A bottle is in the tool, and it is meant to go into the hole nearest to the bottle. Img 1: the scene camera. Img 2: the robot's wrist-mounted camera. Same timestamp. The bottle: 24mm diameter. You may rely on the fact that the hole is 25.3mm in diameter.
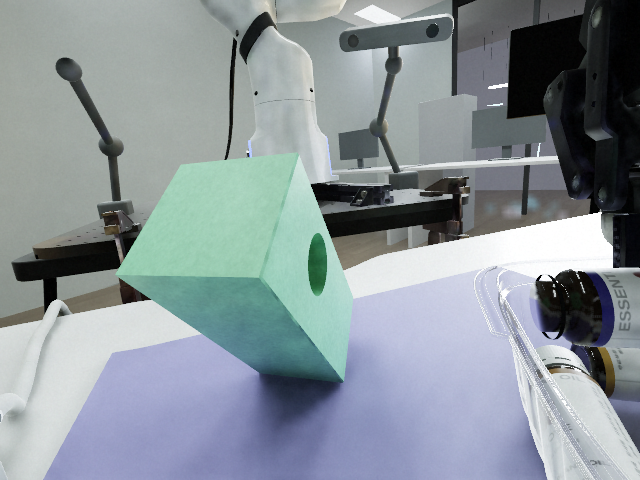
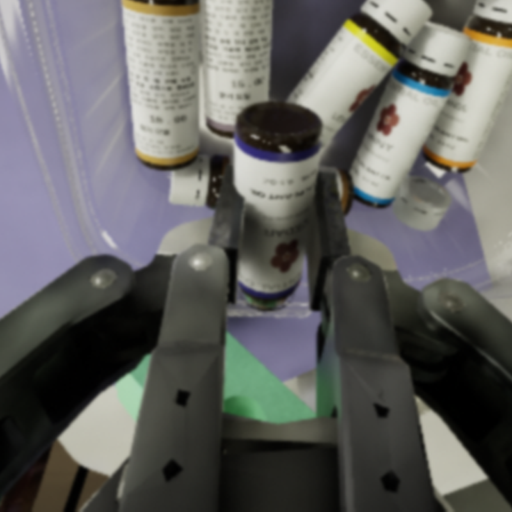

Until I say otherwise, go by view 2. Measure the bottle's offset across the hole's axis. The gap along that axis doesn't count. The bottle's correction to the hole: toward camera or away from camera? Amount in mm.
Toward camera, 13.0 mm.

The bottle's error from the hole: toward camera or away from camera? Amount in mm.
Away from camera, 13.0 mm.

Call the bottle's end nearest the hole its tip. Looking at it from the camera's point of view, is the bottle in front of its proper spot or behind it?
behind

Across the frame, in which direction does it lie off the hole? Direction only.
right

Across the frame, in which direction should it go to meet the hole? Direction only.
left

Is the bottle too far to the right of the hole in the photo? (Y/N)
Y

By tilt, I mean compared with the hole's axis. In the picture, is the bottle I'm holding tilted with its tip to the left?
No

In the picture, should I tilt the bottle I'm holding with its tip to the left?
Yes

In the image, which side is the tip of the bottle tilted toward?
Right
